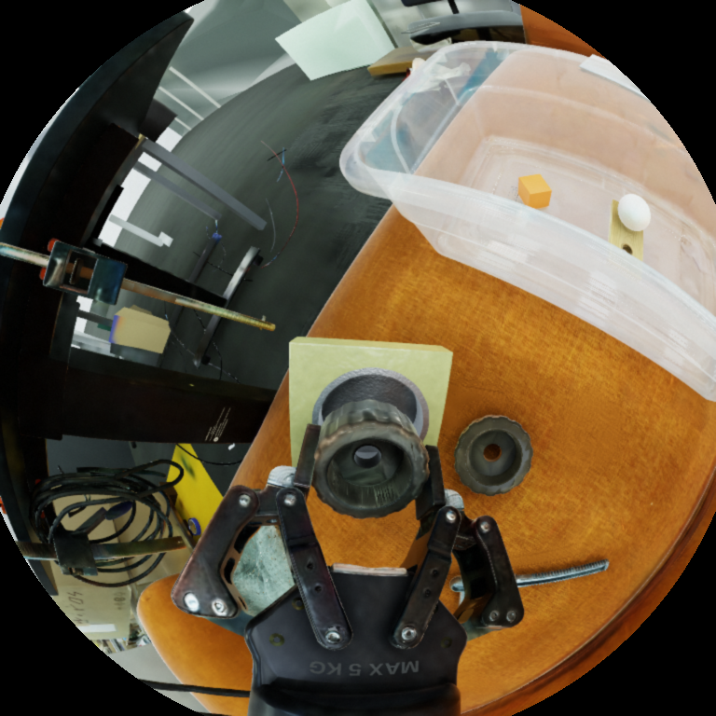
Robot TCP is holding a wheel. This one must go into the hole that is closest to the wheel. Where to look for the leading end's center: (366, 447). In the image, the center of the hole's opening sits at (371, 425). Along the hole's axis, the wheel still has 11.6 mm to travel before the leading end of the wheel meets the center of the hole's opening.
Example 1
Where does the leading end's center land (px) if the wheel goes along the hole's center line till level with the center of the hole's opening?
(365, 438)
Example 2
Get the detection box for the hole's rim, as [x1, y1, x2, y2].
[318, 374, 423, 467]
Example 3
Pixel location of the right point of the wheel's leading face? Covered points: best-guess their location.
(417, 441)
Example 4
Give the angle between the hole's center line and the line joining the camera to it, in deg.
27.4°
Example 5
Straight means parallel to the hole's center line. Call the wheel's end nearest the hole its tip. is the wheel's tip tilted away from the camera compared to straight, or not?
yes
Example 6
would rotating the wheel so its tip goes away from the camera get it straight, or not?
no
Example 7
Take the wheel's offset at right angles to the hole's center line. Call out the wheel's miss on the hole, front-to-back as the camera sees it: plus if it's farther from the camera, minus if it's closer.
+8.7 mm
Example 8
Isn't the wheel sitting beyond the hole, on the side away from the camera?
Yes
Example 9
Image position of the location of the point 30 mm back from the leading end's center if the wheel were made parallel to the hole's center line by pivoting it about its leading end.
(369, 479)
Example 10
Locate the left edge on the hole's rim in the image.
(318, 429)
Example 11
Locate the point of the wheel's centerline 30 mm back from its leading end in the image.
(370, 476)
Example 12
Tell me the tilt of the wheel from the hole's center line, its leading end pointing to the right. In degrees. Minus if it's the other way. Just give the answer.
-1.5
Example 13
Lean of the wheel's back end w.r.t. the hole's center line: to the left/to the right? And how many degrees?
right, 1.5°
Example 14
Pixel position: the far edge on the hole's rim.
(375, 467)
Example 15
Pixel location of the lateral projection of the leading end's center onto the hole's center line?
(372, 434)
